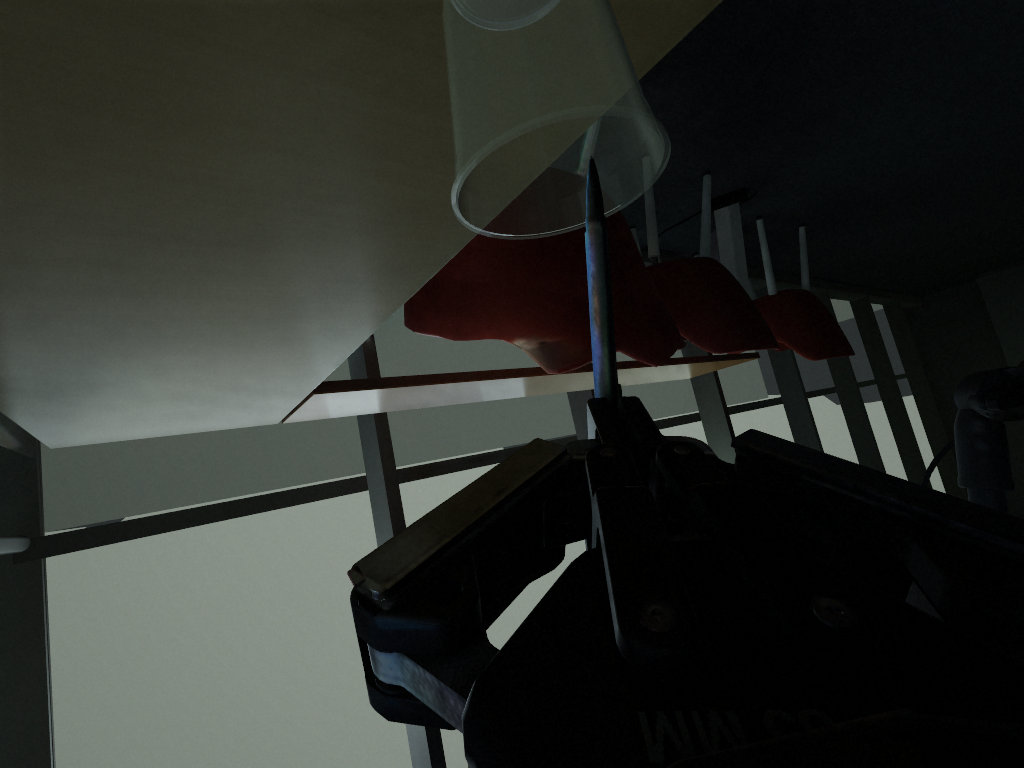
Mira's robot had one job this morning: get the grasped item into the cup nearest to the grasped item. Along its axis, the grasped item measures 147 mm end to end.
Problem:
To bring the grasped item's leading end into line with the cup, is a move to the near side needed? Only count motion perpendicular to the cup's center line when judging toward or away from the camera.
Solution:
no
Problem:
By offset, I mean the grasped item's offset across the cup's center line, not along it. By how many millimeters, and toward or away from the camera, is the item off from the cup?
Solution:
20 mm toward the camera.
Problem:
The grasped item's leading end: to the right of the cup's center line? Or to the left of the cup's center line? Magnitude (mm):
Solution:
15 mm right
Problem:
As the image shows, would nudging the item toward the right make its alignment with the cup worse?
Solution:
Yes
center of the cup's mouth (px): x=559, y=187
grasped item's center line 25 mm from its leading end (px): x=595, y=217
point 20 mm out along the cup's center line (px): x=569, y=229
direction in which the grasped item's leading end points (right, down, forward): [-0.04, -0.99, 0.11]
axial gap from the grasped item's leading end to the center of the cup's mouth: 2 mm
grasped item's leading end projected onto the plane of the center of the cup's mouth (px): x=590, y=150
